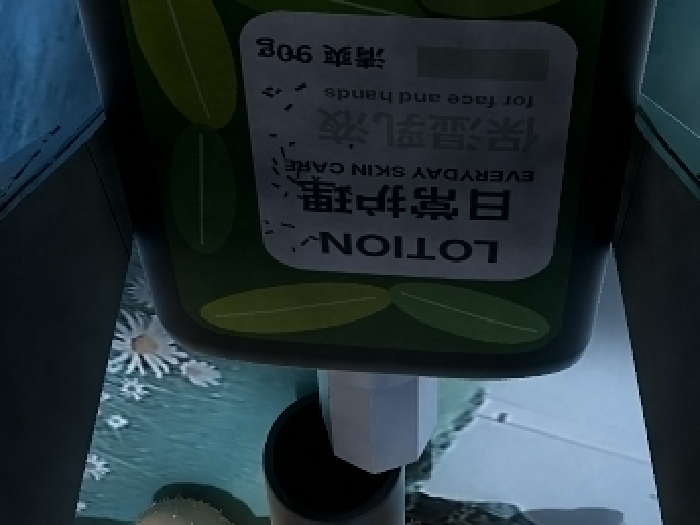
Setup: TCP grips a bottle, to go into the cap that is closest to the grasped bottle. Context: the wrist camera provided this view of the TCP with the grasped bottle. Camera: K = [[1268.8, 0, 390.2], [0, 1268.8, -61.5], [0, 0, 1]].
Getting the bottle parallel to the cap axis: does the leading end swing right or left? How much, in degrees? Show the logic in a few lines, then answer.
Leading end at (379, 418)
50 mm back along its center line: (373, 198)
If it were straight, that would be at (372, 196)
The difference has a component of 0.3 px right
At about 8.4 px/mm, that's 0.3 / 8.4 = 0.0 mm
Its back end leans asin(0.0 / 50) = 0° that way
Final answer: 0 deg

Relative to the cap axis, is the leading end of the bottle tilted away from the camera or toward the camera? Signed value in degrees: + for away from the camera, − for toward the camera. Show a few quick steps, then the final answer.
If it were straight, the bottle would be seen about 30° from end-on
It's seen about 29° from end-on
Its back end leans 30 - 29 = 1° toward the camera, so its leading end points away from the camera
Final answer: +1
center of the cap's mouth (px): (333, 452)
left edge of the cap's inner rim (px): (271, 457)
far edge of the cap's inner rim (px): (331, 396)
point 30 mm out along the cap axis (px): (324, 338)
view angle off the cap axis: 28 deg
